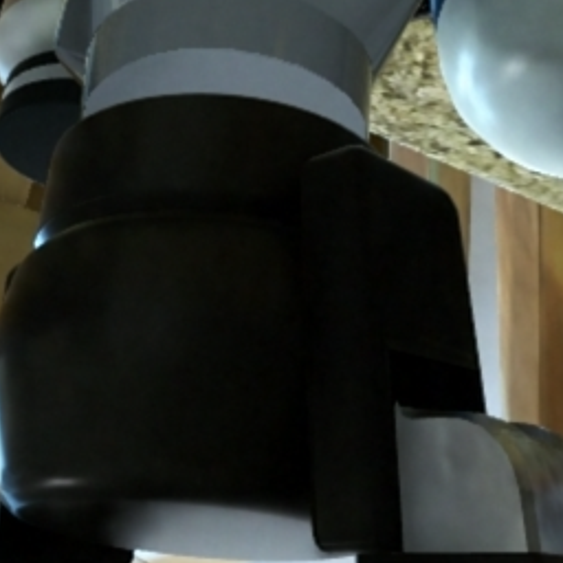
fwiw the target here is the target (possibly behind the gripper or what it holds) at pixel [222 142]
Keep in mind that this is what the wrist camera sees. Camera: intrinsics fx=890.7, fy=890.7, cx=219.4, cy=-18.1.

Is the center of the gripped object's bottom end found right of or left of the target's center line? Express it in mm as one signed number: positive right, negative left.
0
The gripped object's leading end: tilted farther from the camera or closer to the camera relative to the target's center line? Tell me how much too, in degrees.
4° closer
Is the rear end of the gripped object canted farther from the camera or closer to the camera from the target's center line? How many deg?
4° farther
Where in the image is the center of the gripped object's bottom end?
(221, 181)
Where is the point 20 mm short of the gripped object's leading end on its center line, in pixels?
(209, 326)
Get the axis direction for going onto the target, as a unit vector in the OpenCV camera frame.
[0.08, -0.73, 0.68]
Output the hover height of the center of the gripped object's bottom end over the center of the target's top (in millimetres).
6
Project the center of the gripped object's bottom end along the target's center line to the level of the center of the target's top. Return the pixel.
(224, 142)
